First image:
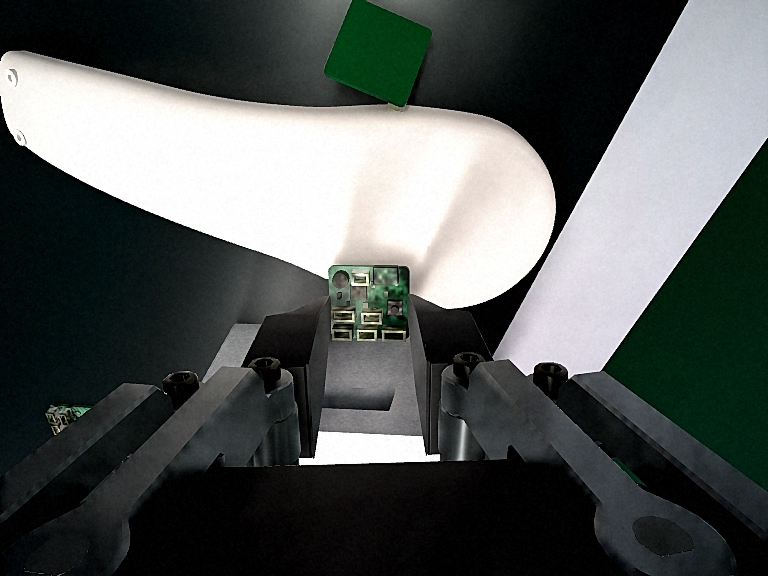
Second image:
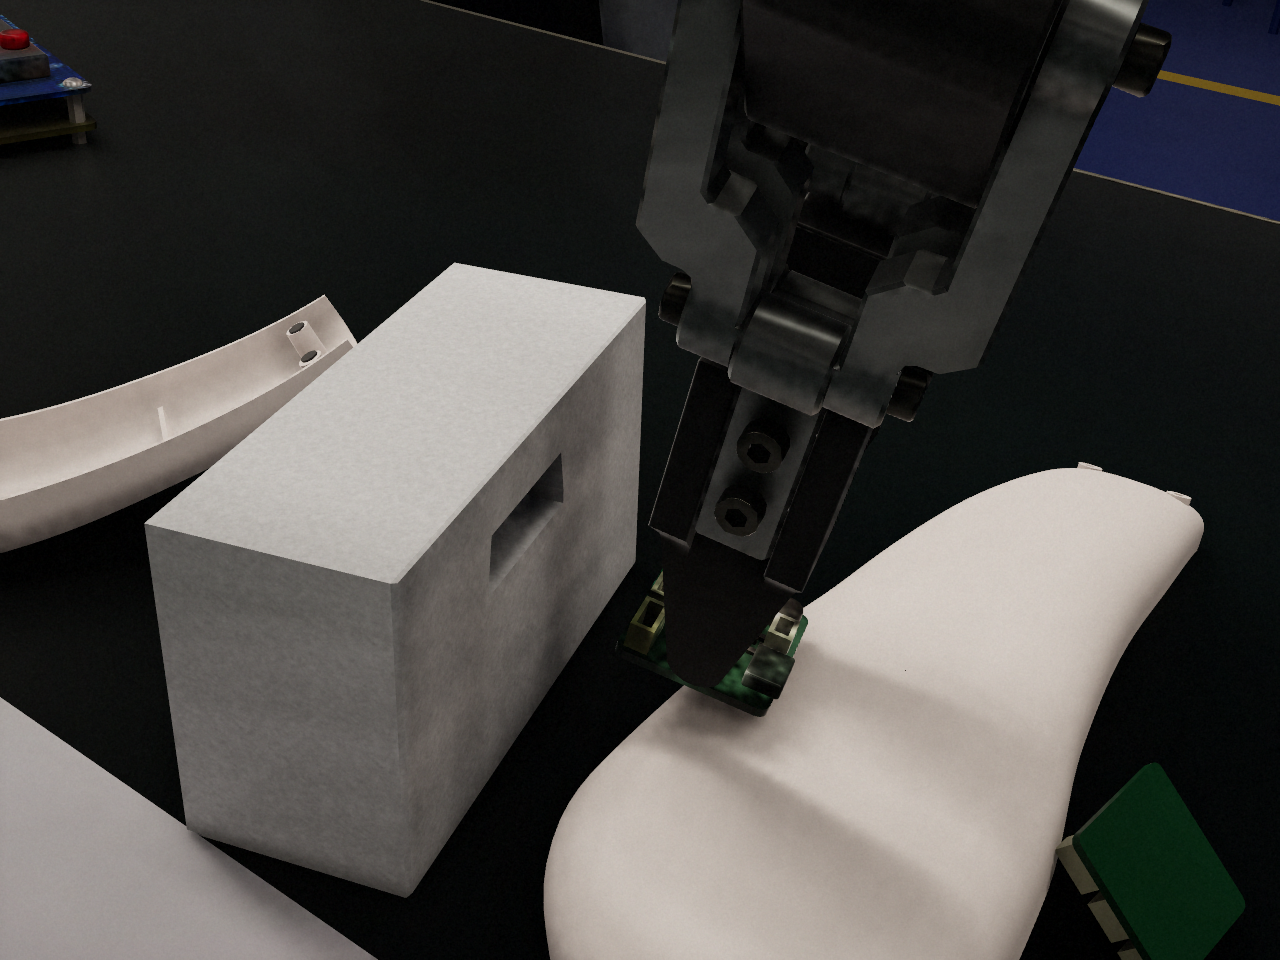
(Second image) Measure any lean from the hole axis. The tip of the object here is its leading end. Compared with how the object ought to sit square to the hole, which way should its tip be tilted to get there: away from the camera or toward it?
Away from the camera

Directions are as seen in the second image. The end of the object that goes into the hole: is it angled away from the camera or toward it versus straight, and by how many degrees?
Toward the camera, 8°

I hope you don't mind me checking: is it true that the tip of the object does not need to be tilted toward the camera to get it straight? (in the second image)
Yes

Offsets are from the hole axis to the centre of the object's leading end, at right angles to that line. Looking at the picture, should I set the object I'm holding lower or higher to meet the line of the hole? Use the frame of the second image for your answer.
higher

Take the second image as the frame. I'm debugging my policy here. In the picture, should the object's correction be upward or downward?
Upward

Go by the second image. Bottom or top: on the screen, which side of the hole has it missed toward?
bottom

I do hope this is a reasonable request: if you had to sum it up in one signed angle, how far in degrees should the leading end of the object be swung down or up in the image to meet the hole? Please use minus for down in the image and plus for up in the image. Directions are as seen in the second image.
-10°

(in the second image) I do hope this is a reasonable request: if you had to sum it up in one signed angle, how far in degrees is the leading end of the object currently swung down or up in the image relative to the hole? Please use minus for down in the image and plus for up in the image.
+10°

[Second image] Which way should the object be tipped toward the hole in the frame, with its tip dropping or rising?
dropping

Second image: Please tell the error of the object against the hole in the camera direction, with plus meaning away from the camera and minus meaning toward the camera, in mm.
-3.8 mm

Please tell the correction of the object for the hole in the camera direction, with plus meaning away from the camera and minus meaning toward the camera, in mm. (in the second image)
+3.8 mm
